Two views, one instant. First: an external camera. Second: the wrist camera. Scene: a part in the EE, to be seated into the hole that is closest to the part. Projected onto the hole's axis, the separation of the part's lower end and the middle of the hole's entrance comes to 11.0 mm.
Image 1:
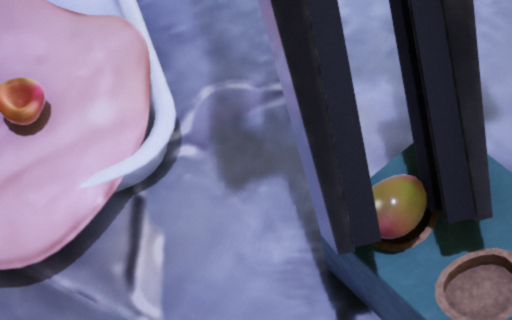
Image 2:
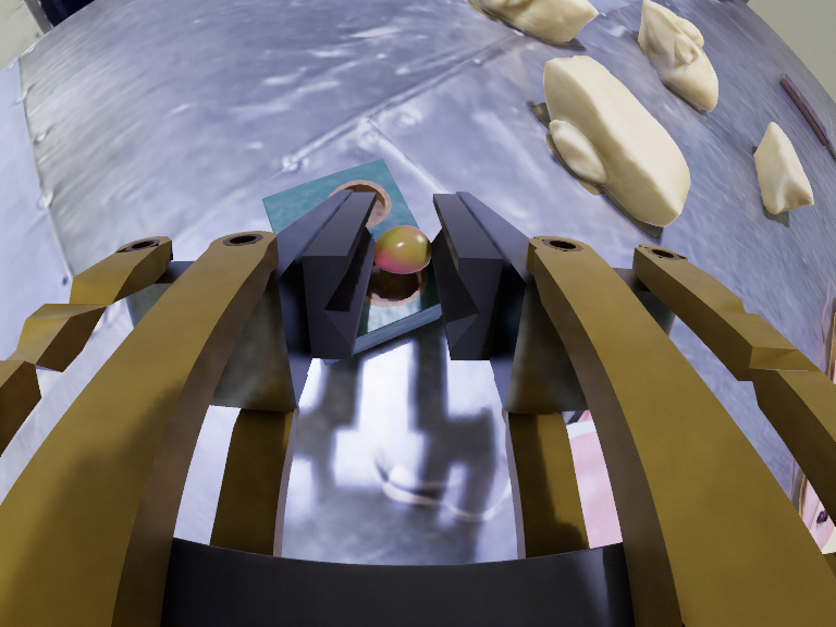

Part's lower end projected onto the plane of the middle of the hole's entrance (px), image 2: (397, 266)
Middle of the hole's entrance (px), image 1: (398, 213)
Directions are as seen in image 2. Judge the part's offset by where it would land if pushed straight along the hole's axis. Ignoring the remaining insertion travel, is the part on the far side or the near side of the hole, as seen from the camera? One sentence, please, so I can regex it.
It is on the far side.
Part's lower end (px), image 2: (400, 254)
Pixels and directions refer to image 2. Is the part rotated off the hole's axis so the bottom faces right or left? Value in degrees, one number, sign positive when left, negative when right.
+8
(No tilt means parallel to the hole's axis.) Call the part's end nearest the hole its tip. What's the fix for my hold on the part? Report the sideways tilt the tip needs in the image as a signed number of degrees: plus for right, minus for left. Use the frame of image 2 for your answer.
8°
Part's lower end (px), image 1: (394, 209)
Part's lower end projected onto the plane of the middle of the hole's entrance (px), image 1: (396, 228)
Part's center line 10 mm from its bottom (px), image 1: (388, 193)
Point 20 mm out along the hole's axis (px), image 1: (395, 175)
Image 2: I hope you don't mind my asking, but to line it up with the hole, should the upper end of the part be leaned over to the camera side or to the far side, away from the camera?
Camera side
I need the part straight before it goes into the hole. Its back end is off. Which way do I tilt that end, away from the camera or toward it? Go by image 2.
Toward the camera.
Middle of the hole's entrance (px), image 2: (391, 278)
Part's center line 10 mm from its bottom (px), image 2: (409, 240)
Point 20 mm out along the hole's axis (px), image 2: (396, 256)
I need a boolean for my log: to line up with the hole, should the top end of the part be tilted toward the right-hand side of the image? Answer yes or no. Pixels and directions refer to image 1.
yes
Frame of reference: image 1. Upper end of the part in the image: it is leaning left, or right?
left
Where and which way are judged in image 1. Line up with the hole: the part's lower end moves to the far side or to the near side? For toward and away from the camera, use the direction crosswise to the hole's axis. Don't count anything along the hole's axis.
Far side
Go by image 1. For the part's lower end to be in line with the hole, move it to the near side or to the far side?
Far side
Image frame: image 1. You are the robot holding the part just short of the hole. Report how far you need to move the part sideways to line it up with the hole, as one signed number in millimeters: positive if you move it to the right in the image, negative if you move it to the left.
+0.8 mm
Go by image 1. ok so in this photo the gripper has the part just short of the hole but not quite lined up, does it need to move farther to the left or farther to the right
farther to the right
